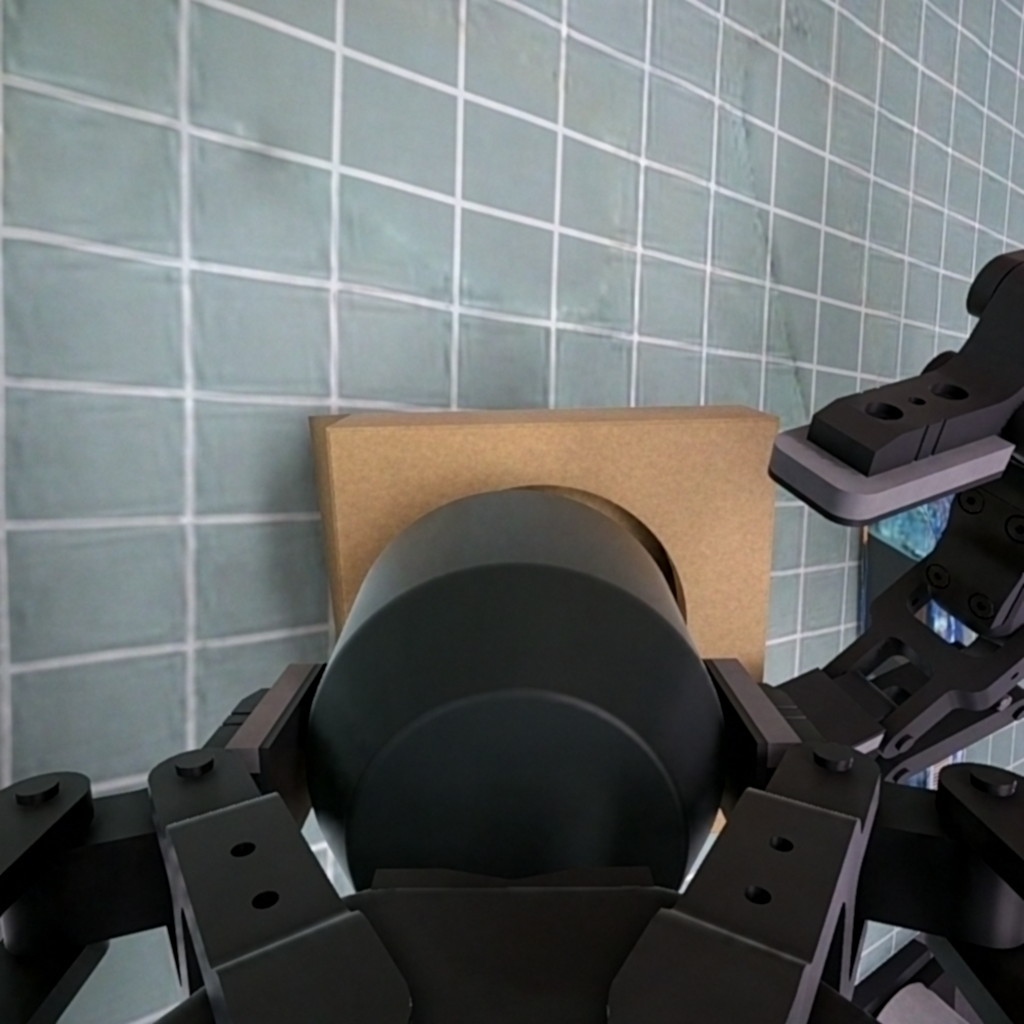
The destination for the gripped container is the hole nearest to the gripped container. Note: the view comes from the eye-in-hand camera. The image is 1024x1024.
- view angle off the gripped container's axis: 23°
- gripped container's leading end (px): [514, 651]
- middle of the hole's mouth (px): [540, 627]
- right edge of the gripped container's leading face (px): [680, 642]

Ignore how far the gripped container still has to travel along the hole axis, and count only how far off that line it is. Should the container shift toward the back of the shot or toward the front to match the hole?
Toward the back

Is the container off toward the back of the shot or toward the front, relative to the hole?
Toward the front

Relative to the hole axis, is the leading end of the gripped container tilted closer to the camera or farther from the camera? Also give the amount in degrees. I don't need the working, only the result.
1° farther
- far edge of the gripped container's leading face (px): [523, 798]
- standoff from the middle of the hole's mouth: 2.53 cm
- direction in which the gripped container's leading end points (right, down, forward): [0.00, -0.22, 0.98]
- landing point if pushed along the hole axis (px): [514, 611]
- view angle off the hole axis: 23°

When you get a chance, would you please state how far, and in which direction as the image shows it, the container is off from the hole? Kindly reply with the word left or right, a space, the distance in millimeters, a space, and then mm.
left 6.8 mm

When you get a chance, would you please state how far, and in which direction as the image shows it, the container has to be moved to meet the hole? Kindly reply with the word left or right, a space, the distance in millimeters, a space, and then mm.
right 6.8 mm
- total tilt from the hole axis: 1°
